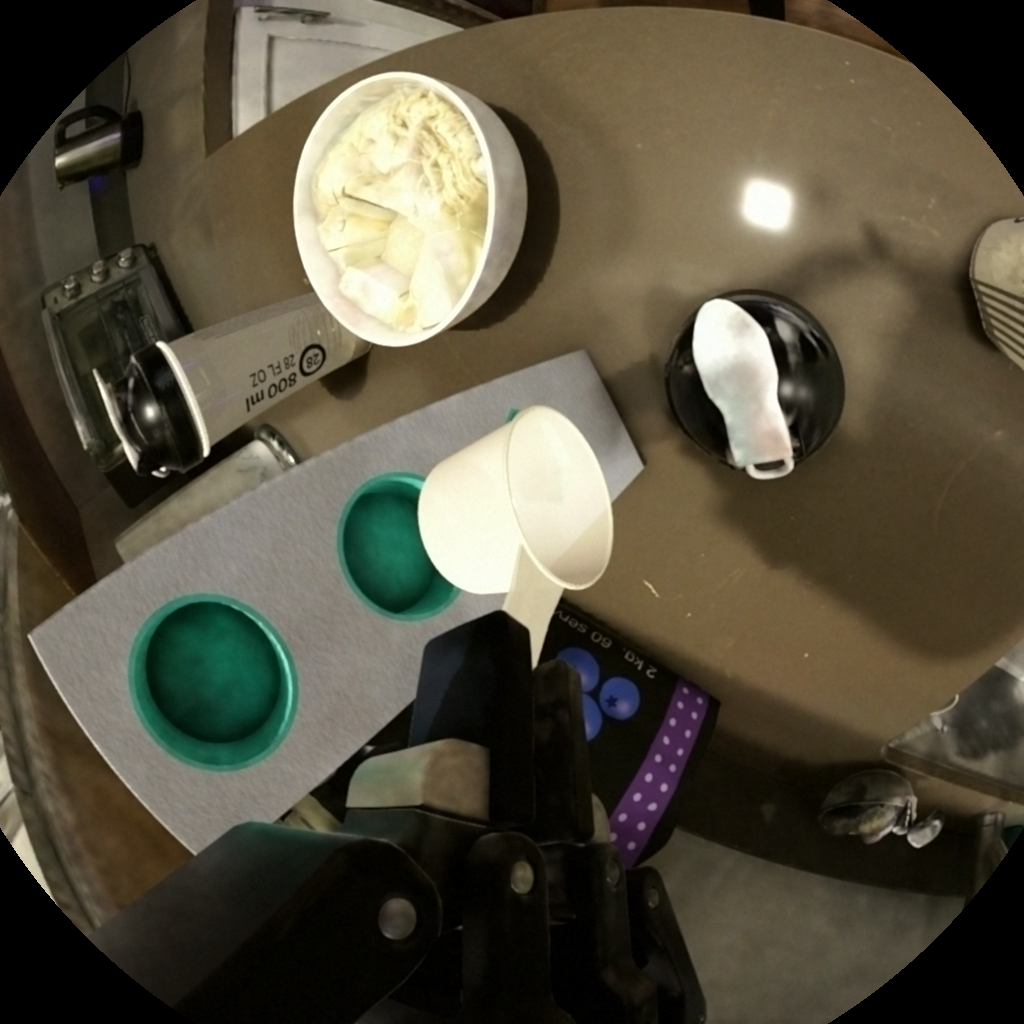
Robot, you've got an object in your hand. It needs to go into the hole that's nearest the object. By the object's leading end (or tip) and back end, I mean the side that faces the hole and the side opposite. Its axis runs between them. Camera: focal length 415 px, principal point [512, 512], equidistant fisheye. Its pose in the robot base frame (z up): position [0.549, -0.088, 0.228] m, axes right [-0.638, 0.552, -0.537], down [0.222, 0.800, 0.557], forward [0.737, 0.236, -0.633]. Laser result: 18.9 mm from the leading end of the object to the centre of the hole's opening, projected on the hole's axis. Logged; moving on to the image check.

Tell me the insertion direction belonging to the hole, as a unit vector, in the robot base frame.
[1.00, -0.02, 0.00]
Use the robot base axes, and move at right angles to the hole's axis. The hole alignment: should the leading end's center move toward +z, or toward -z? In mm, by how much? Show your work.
Move toward the bottom of the picture ≈ 0.2 mm, along [0.02, 0.93, 0.37]
Move further from the camera ≈ -13.5 mm, along [0.01, 0.37, -0.93]
z: 0.2 × 0.37 + -13.5 × -0.93 = 12.6 mm
=> 12.6 mm +z
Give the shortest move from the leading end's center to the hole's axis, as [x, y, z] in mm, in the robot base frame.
[-0.1, -4.8, 12.6]
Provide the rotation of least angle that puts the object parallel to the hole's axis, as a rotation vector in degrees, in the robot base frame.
[0, 8, 3]
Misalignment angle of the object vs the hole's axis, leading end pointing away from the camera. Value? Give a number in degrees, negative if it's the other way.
-9
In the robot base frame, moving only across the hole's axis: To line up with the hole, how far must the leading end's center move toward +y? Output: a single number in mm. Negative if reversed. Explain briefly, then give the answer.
Move toward the bottom of the picture ≈ 0.2 mm, along [0.02, 0.93, 0.37]
Move further from the camera ≈ -13.5 mm, along [0.01, 0.37, -0.93]
y: 0.2 × 0.93 + -13.5 × 0.37 = -4.8 mm
=> -4.8
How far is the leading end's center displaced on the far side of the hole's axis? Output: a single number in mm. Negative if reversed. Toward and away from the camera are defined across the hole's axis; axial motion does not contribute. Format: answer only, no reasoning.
13.5
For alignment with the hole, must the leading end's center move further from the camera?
No
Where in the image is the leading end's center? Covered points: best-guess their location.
[471, 524]
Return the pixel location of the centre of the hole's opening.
[409, 545]
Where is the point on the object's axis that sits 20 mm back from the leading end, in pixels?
[520, 509]
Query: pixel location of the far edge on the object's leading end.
[512, 511]
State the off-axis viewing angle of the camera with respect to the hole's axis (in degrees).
28
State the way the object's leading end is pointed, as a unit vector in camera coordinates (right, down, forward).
[-0.75, 0.23, 0.62]
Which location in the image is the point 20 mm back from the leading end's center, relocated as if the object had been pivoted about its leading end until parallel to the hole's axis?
[513, 511]
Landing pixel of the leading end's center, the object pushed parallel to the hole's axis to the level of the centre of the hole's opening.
[441, 534]
